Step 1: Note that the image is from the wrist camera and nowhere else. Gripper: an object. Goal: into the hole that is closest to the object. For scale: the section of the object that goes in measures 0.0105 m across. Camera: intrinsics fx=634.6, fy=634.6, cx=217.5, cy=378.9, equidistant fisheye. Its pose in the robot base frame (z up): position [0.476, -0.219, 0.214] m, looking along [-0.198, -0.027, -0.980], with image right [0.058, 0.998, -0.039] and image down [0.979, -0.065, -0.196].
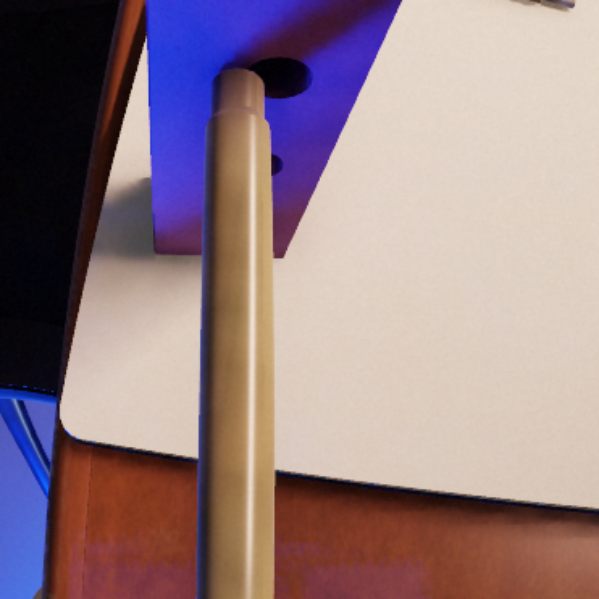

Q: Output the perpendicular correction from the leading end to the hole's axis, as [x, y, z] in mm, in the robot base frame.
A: [0.5, 7.0, 0.2]

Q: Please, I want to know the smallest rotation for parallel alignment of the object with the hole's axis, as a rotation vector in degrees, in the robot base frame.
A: [0, 0, 0]

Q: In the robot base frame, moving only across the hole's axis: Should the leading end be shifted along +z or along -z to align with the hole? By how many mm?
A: 0 mm

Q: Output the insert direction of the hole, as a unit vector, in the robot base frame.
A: [-1.00, 0.07, 0.00]

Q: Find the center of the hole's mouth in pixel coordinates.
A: (278, 78)

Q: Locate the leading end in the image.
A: (237, 82)

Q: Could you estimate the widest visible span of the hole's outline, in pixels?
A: 69

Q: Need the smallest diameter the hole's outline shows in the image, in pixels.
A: 42

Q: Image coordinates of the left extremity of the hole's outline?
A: (243, 79)

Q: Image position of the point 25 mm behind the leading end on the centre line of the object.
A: (237, 210)

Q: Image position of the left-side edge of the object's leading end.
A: (210, 83)

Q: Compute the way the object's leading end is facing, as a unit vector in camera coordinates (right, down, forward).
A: [0.01, -0.98, 0.20]

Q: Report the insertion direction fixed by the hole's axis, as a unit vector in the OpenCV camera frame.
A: [0.01, -0.98, 0.20]

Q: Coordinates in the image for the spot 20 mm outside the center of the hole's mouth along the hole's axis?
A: (282, 177)

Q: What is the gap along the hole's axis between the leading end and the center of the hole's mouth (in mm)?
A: 1

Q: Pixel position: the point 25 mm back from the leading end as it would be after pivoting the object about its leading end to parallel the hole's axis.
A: (238, 211)
